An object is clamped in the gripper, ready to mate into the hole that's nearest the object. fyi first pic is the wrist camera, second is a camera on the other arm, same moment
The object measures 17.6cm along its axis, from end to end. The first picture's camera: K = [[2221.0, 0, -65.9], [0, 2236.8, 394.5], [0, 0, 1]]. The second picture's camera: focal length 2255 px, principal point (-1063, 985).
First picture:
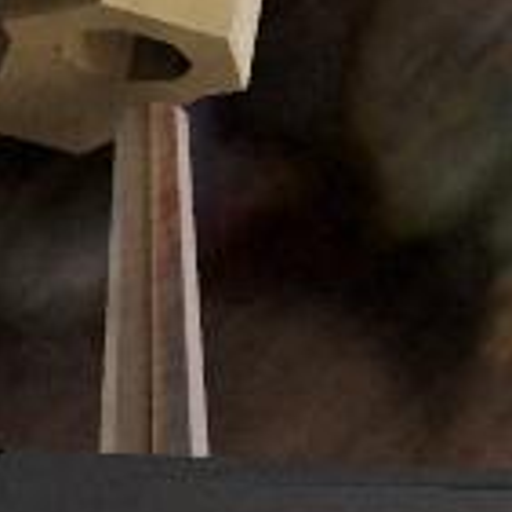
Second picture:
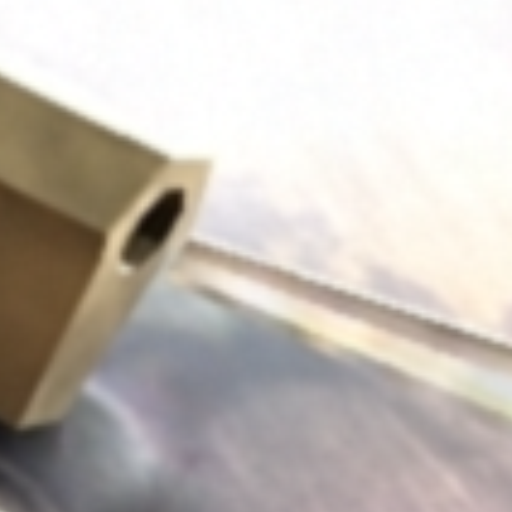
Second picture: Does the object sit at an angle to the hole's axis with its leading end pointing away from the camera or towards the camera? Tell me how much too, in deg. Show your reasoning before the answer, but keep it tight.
If it were straight, the object would be seen about 69° from end-on
It's seen about 77° from end-on
Its rear end leans 77 - 69 = 8° away from the camera, so its leading end points towards the camera
Answer: Towards, 8°
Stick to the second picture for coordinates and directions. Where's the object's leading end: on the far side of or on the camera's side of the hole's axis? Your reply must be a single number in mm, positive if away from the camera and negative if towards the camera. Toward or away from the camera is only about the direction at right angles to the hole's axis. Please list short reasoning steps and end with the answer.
The second picture: leading end at (180, 257), hole at (151, 230)
The first picture: leading end at (151, 114), hole at (124, 56)
Let g be the gap along the axis, d the offset away from the second picture's camera, and s the offset downward in the second picture
s ≈ 1.3 mm
In the second picture it looks 4.8 mm out along the axis: 0.93 g + 0.37 d = 4.8
In the first picture it looks 3.2 mm across the axis (right is positive): 0.86 d - 0.51 s = 3.2
Solving: g = 3.4 mm, d = 4.5 mm
Answer: 4.5
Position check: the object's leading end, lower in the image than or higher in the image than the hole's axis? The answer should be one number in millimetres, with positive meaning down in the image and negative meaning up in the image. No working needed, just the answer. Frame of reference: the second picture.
1.3
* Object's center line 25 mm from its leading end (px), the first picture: (153, 399)
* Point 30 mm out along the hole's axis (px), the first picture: (63, 398)
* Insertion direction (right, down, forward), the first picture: [0.18, -0.96, 0.20]
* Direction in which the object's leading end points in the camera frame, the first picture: [0.02, -0.98, 0.21]
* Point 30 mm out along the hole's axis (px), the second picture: (365, 339)
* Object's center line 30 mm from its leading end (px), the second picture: (415, 350)
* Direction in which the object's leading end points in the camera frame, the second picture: [-0.70, -0.53, 0.48]
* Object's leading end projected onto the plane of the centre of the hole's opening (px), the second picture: (157, 245)
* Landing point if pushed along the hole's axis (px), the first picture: (157, 76)
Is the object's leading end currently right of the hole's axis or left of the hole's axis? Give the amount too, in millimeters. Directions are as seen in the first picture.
Right, 3.1 mm
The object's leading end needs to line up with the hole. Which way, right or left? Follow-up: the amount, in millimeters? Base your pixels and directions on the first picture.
Left, 3.1 mm
